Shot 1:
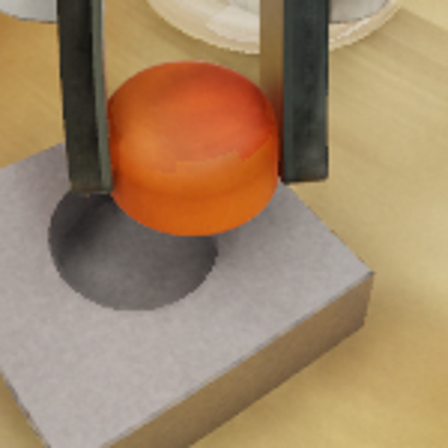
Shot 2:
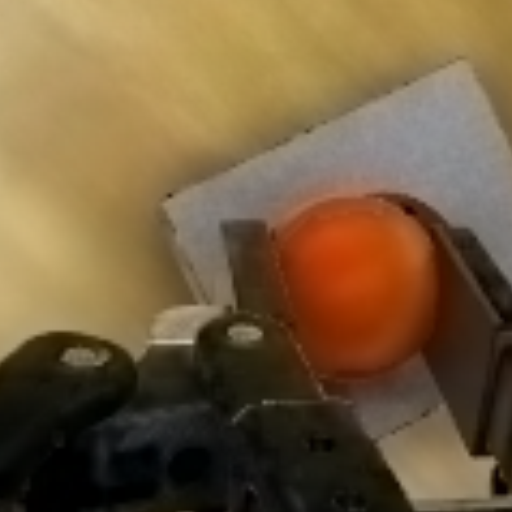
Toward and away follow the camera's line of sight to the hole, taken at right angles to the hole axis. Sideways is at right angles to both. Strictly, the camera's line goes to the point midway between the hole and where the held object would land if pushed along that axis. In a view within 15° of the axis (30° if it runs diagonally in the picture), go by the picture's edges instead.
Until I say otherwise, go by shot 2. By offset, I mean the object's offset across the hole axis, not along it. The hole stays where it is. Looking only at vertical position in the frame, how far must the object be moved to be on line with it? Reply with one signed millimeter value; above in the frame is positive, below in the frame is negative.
+1.3 mm
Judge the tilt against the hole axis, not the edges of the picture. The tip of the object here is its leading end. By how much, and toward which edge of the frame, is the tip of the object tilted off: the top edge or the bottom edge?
6° toward the top edge
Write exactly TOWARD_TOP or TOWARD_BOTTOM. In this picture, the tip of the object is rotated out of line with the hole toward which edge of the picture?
TOWARD_TOP
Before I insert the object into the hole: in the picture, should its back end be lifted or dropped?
Lifted
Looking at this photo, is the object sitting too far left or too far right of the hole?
It's sitting too far left.
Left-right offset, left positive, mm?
11.6 mm
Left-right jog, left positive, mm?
-11.6 mm
